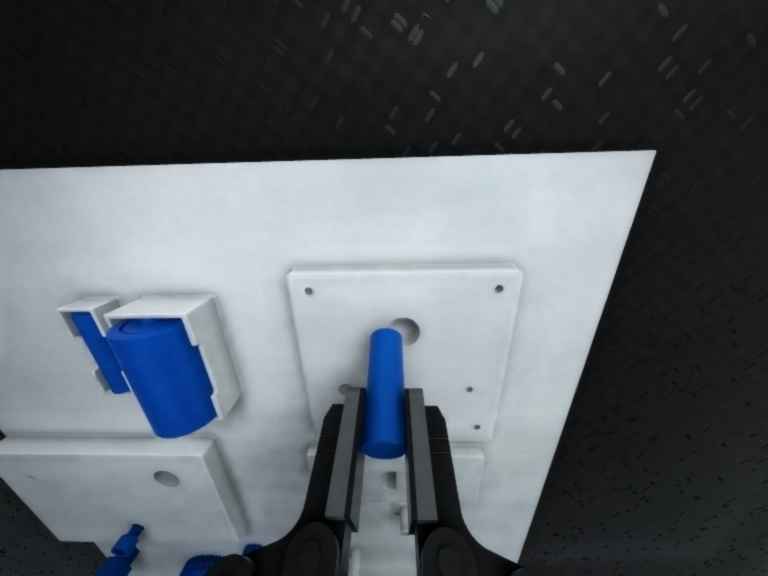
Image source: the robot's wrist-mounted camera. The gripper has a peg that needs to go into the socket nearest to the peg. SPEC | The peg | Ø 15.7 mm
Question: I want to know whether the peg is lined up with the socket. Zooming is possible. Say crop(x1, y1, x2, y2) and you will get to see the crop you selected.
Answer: crop(240, 260, 450, 470)
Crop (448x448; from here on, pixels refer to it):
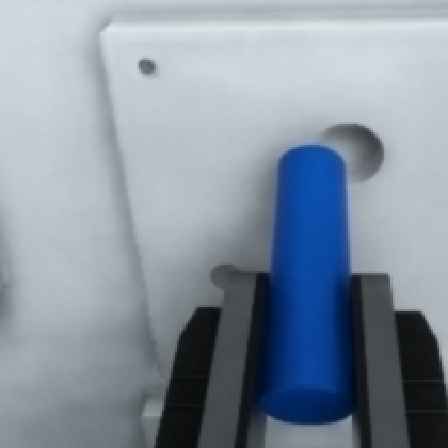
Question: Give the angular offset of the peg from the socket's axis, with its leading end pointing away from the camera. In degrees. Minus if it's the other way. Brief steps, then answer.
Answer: If it were straight, the peg would be seen about 33° from end-on
It's seen about 50° from end-on
Its back end leans 50 - 33 = 17° away from the camera, so its leading end points towards the camera
Answer: -17
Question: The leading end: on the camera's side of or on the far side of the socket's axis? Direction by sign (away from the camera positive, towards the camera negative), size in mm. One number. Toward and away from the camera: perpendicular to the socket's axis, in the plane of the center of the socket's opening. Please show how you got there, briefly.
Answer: Leading end at (311, 167), socket at (347, 155)
Gap along the axis ≈ 5.5 mm
Pushed straight in, it lands at (312, 154)
Its miss has a component of 2.2 px towards the camera
Scale that way ≈ 3.59 px/mm
Offset = 2.2 / 3.59 = 0.6 mm
Answer: -0.6
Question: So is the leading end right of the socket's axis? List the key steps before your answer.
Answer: Leading end at (311, 167), socket at (347, 155)
Gap along the axis ≈ 5.5 mm
Pushed straight in, it lands at (312, 154)
Its miss has a component of 35.2 px left
Scale that way ≈ 4.17 px/mm
Offset = 35.2 / 4.17 = 8.4 mm
Answer: No
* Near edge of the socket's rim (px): (347, 123)
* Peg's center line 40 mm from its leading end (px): (309, 348)
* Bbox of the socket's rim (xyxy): [311, 124, 383, 185]
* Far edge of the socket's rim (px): (347, 186)
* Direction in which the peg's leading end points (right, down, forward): [0.02, -0.62, 0.79]
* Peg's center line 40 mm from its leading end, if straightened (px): (307, 306)
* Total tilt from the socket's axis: 16°
